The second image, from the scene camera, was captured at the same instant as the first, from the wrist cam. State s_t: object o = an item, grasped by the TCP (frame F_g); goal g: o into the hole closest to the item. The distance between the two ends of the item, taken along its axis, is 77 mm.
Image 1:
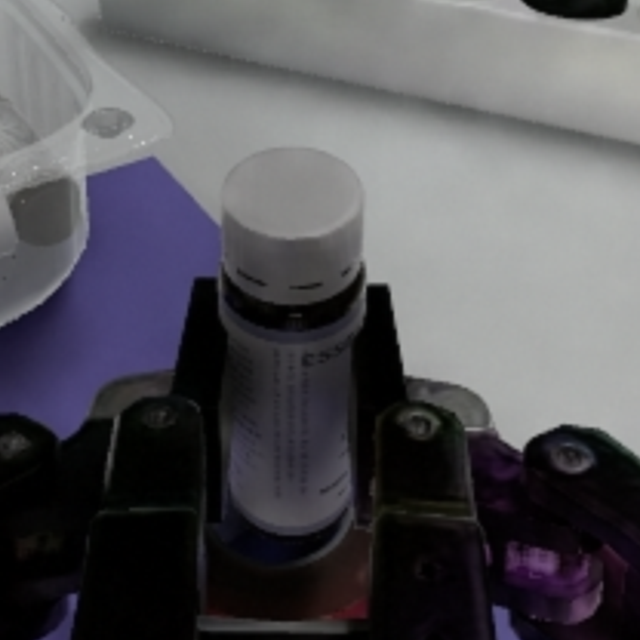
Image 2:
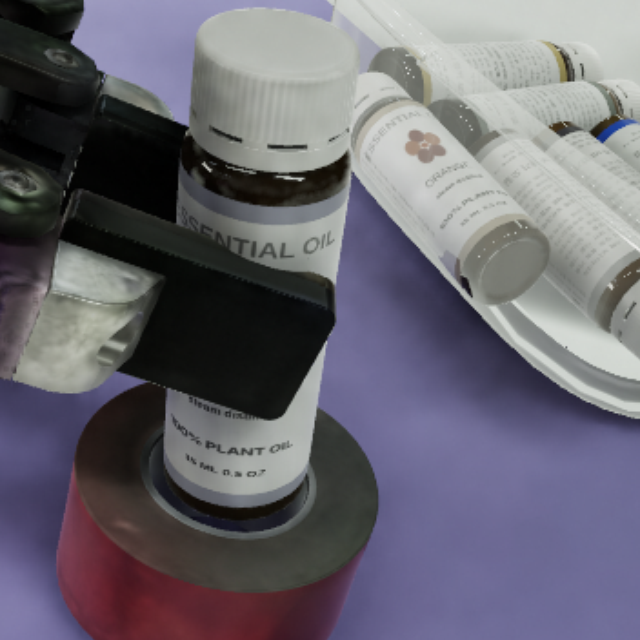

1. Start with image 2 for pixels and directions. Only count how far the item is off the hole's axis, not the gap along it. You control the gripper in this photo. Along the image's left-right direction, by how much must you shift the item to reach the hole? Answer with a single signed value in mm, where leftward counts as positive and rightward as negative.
+1.0 mm

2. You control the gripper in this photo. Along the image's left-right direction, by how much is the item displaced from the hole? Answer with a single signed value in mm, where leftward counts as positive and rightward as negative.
-1.0 mm

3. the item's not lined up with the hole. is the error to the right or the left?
to the right

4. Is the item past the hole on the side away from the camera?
No

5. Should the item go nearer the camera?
No

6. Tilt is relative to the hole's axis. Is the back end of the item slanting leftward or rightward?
It slants leftward.

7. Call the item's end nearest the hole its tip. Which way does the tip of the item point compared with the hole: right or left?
Right
